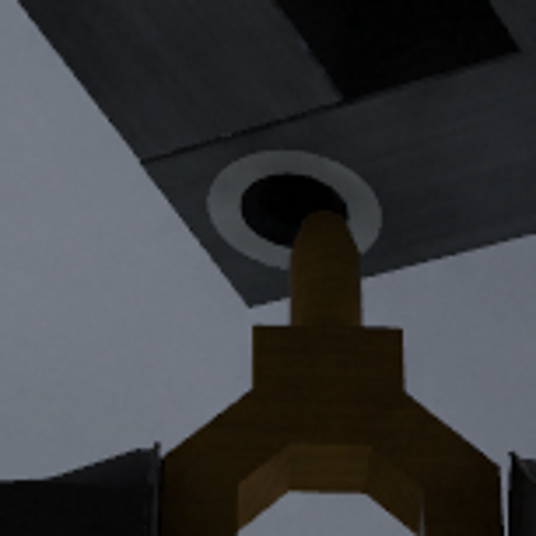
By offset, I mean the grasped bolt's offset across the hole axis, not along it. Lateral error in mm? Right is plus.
2.7 mm

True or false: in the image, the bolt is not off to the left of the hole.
True

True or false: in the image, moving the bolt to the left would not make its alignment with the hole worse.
True

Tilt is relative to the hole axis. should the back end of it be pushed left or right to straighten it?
left

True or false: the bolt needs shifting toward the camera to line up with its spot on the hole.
False

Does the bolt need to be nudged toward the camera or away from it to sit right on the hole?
Away from it
